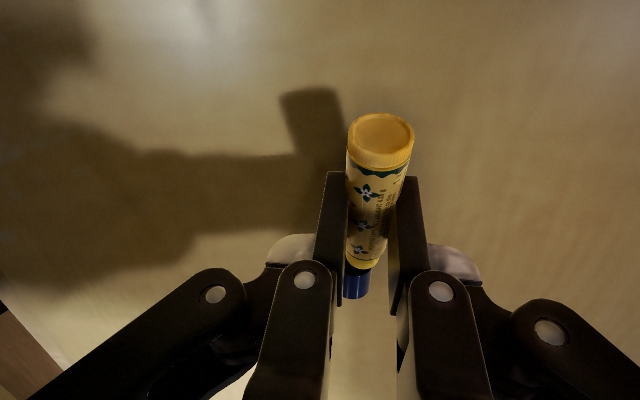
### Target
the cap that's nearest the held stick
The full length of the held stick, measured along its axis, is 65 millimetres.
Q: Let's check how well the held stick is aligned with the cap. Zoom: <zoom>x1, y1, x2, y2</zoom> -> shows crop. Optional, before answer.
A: <zoom>240, 130, 430, 320</zoom>
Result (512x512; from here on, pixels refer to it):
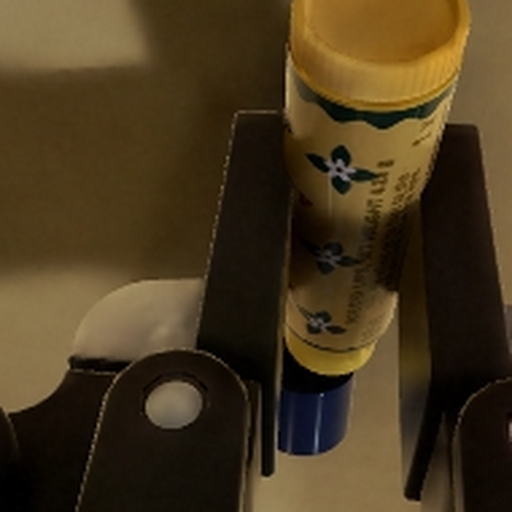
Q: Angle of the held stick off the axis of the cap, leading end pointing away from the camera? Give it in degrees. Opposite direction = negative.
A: +20.2
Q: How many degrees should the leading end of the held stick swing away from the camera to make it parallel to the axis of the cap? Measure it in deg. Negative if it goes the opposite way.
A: -20.2
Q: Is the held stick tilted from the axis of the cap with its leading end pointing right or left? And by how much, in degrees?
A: left, 1.5 deg
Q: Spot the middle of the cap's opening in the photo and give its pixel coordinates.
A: [305, 355]
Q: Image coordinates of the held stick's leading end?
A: [329, 338]
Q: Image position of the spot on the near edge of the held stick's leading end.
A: [326, 379]
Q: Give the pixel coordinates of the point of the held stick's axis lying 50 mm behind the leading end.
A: [363, 118]
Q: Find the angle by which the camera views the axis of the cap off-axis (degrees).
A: 45.6 deg
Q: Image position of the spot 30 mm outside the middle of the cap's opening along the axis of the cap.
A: [314, 193]
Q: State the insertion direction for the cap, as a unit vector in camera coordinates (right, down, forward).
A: [0.01, 0.83, 0.55]
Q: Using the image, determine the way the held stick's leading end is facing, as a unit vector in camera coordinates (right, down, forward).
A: [0.04, 0.59, 0.80]
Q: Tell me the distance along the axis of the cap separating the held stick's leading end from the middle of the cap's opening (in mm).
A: 4 mm
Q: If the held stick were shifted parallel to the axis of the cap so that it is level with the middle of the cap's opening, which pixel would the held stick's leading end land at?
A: [327, 358]
